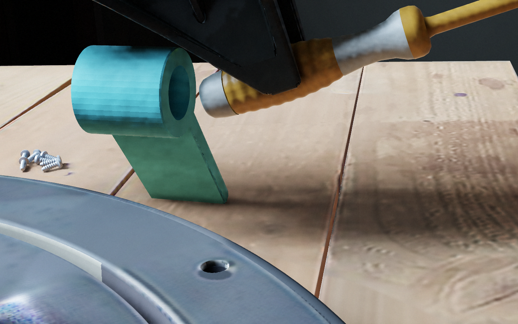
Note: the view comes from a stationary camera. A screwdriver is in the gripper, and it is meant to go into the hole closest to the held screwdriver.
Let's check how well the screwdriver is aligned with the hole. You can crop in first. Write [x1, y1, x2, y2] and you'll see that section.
[140, 10, 410, 280]
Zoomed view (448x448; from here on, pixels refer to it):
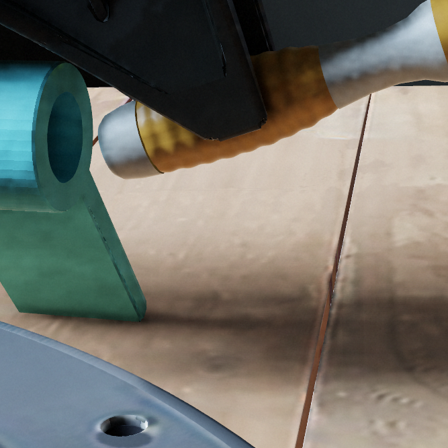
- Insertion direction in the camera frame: [-0.95, -0.06, 0.30]
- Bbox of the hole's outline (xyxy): [47, 91, 82, 183]
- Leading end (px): (107, 150)
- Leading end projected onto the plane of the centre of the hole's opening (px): (64, 148)
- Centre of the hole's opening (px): (65, 137)
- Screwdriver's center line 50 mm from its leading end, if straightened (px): (349, 159)
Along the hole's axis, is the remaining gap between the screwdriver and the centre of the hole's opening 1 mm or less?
No
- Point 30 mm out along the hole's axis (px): (204, 142)
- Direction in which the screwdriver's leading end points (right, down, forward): [-0.92, 0.27, 0.29]
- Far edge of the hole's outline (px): (82, 138)
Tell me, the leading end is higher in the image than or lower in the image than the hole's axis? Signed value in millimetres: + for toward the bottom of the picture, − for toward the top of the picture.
2.3
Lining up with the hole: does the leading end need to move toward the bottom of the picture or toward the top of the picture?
Up
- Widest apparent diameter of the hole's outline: 92 px
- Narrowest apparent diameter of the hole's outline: 36 px
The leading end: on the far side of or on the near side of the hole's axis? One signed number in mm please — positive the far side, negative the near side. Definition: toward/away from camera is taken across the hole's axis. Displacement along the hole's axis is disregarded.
-0.6
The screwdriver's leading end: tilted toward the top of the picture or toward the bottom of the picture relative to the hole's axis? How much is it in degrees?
Down, 19°
